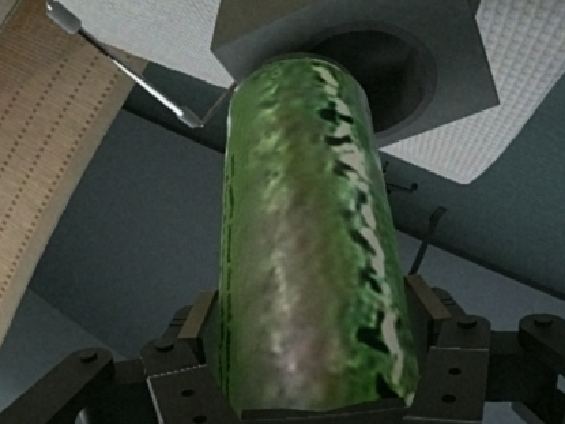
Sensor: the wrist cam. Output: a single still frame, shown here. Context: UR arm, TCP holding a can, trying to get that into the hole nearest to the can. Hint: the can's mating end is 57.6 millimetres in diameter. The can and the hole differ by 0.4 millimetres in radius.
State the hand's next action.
Shift the can 26.8 mm right and 0.9 mm closer to the camera. Then slide it straight in.
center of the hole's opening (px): [360, 88]
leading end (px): [297, 101]
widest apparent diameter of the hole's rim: 137 px
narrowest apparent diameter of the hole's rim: 104 px
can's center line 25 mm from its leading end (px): [300, 145]
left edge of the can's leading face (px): [237, 109]
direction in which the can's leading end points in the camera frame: [-0.06, -0.77, 0.64]
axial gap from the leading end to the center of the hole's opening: 3.5 mm
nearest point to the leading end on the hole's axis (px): [361, 93]
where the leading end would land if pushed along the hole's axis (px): [297, 95]
